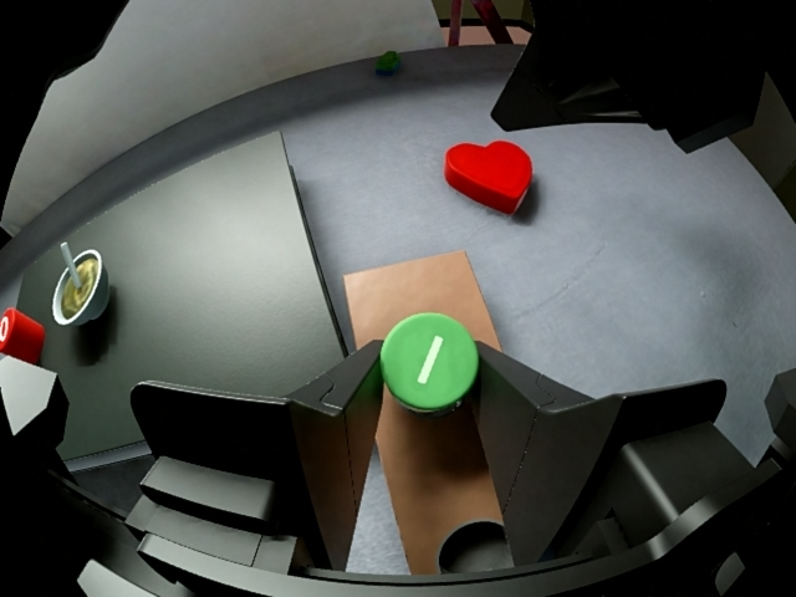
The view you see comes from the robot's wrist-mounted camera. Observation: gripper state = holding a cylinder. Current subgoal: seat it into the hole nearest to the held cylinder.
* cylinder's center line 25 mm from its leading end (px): [429, 361]
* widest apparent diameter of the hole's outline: 78 px
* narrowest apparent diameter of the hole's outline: 75 px
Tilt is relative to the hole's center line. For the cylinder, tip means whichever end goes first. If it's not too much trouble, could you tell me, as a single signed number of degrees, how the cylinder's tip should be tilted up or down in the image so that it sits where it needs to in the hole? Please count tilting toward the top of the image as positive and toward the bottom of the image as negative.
-5°
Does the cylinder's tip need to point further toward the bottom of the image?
Yes
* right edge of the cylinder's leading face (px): [462, 372]
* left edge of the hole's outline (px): [392, 378]
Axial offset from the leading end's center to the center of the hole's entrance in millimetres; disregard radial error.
Can't tell exactly when looking along the axis: about 0 to 8 mm. A side view would help.
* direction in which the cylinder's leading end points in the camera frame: [0.01, 0.35, 0.94]
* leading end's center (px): [424, 373]
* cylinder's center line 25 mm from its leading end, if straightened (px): [429, 353]
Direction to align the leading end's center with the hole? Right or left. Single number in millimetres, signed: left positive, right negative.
-3
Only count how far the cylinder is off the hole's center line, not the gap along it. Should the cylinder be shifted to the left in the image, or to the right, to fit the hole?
It should be shifted to the right.
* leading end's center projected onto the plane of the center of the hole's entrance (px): [423, 375]
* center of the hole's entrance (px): [431, 377]
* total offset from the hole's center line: 3 mm
